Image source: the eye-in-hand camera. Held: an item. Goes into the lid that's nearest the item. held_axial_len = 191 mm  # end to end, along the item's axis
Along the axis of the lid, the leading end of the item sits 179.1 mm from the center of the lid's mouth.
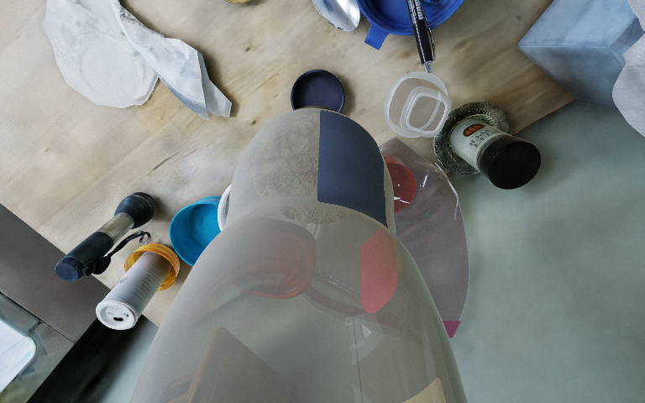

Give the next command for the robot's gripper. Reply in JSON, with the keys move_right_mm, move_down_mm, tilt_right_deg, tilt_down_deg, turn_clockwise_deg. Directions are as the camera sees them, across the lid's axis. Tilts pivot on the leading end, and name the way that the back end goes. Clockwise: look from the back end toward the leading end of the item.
{"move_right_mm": -0.4, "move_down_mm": -4.8, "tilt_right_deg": 0, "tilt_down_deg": -9, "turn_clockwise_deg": 0}
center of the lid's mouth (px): (317, 99)
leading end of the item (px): (315, 146)
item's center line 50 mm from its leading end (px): (313, 186)
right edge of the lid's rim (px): (343, 99)
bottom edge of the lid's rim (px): (318, 124)
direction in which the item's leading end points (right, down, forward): [0.00, -0.57, 0.82]
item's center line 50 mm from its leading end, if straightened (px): (313, 173)
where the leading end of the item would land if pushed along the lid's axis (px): (318, 103)
